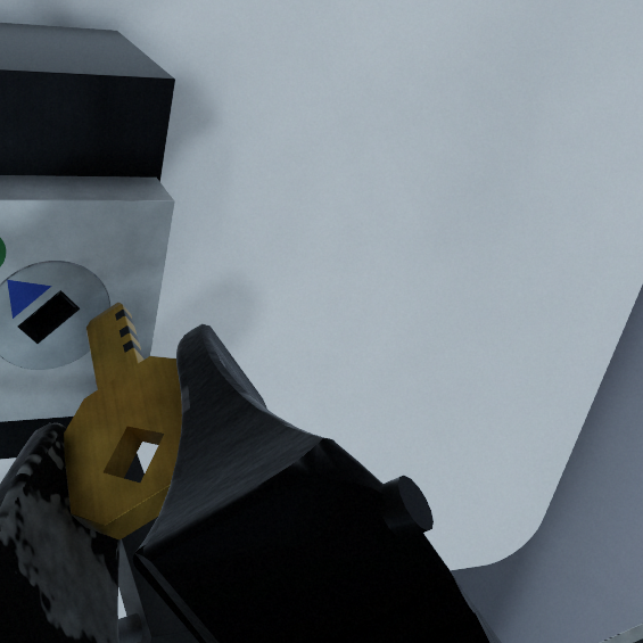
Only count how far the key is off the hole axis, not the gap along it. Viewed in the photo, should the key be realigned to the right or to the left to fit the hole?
Left
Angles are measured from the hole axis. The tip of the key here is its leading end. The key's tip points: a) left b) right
b
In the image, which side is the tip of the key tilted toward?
Right
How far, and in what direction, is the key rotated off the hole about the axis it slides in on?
3 degrees clockwise
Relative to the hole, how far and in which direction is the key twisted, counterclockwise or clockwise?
It's twisted 3° clockwise.
